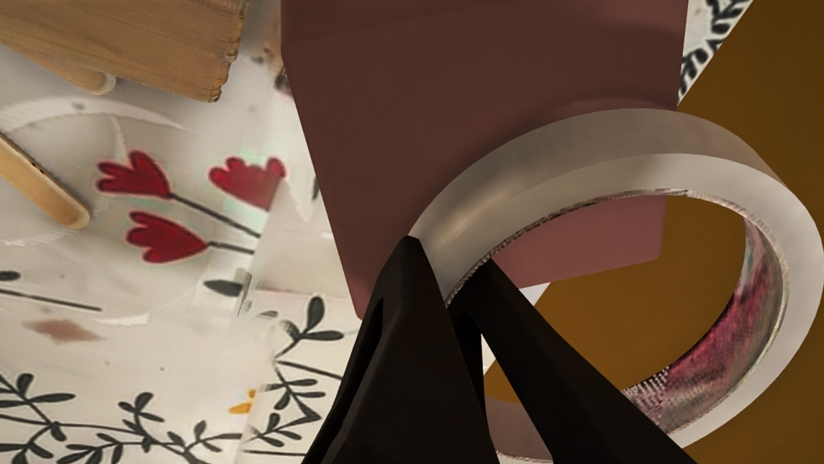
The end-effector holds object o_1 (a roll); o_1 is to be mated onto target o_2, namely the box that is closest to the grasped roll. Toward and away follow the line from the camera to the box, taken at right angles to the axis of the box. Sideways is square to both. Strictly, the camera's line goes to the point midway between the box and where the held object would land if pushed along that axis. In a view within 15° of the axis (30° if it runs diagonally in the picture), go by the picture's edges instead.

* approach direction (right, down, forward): [-0.16, -0.63, 0.76]
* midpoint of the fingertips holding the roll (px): [430, 260]

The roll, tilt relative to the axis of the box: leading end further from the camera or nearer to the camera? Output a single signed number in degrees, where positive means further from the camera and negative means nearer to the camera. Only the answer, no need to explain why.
+3

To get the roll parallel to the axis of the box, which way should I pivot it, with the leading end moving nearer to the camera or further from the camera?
nearer

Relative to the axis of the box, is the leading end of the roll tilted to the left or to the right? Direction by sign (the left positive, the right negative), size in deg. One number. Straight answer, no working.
-3

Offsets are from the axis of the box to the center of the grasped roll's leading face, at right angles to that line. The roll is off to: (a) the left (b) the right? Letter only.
b

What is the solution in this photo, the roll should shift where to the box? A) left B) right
A
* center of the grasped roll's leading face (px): [583, 295]
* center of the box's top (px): [502, 172]
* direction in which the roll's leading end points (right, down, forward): [-0.08, -0.62, 0.78]
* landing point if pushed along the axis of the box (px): [566, 261]
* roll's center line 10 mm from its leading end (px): [594, 323]
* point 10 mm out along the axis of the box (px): [514, 197]
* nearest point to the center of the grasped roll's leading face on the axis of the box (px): [518, 205]

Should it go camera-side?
Yes.

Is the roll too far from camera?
Yes
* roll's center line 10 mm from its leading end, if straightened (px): [597, 324]
